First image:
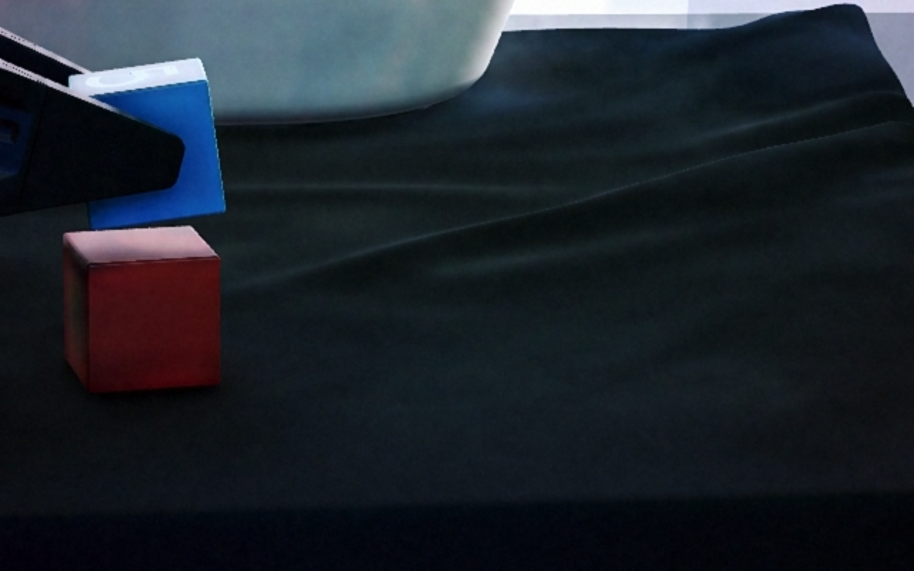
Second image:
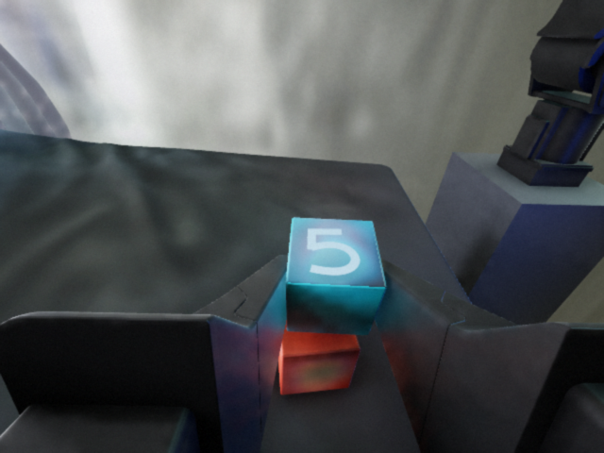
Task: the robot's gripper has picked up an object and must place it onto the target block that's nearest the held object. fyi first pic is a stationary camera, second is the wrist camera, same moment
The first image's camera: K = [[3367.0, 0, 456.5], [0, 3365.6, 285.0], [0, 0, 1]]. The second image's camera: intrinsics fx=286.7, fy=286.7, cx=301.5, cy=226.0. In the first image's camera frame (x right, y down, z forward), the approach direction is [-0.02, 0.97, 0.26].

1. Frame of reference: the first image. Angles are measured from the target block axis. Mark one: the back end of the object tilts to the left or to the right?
left

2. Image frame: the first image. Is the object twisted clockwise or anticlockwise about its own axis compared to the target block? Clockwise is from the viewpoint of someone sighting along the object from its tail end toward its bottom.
clockwise

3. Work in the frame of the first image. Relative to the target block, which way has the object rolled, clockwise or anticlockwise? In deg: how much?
clockwise, 9°

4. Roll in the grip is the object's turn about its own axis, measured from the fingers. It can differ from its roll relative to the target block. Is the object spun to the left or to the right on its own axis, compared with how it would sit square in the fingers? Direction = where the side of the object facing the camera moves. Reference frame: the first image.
left

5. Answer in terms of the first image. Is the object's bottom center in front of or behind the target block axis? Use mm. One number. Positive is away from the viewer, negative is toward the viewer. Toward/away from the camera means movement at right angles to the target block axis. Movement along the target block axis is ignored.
-3.4

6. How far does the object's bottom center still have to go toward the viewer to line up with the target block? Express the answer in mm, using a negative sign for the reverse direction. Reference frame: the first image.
-3.4

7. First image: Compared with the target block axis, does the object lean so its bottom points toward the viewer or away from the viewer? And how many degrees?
toward, 1°

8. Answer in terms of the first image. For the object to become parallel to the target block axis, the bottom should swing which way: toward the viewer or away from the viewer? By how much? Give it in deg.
away, 1°
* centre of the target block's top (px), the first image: (140, 243)
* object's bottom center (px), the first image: (155, 208)
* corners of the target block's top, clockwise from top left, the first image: (61, 230), (192, 224), (221, 256), (86, 264)
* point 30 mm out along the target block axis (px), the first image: (140, 112)
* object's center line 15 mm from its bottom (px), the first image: (146, 142)
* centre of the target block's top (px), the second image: (315, 318)
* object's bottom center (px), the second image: (326, 298)
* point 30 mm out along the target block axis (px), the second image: (323, 264)
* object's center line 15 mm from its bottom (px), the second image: (330, 275)
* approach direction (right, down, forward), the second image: [-0.06, 0.82, 0.57]
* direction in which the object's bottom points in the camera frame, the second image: [-0.03, 0.73, 0.68]
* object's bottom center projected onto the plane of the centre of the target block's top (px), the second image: (324, 313)
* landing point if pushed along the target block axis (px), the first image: (155, 247)
